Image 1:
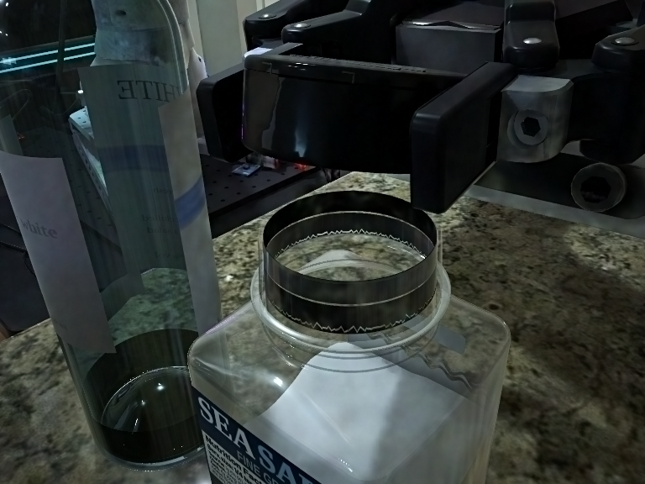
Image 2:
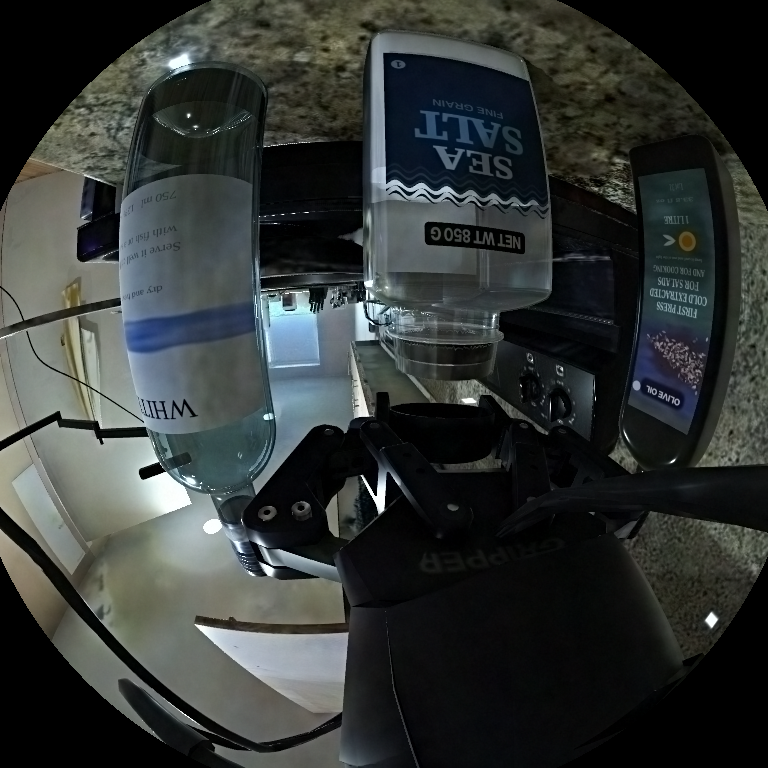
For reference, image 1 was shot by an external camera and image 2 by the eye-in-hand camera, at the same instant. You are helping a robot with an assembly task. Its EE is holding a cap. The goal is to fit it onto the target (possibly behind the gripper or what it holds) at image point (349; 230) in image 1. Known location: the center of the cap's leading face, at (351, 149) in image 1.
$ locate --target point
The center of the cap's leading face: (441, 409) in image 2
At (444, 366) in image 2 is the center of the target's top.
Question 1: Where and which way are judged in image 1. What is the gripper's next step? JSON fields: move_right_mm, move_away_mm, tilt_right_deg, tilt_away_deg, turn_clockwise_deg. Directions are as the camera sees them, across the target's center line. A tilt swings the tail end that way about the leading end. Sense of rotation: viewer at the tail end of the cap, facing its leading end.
{"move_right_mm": -0.6, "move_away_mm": -2.4, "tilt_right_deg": -6, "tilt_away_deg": -14, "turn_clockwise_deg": 0}
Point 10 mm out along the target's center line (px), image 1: (349, 196)
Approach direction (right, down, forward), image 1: [0.03, 0.85, 0.53]
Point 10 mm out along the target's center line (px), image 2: (443, 385)
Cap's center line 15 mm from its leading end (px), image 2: (439, 437)
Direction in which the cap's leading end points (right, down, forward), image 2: [0.03, -1.00, -0.06]
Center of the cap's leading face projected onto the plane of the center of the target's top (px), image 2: (443, 367)
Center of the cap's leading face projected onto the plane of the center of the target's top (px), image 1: (351, 225)
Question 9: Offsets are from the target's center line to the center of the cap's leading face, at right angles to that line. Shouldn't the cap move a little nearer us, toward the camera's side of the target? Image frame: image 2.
No
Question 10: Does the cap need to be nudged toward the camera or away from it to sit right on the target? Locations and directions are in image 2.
Away from it
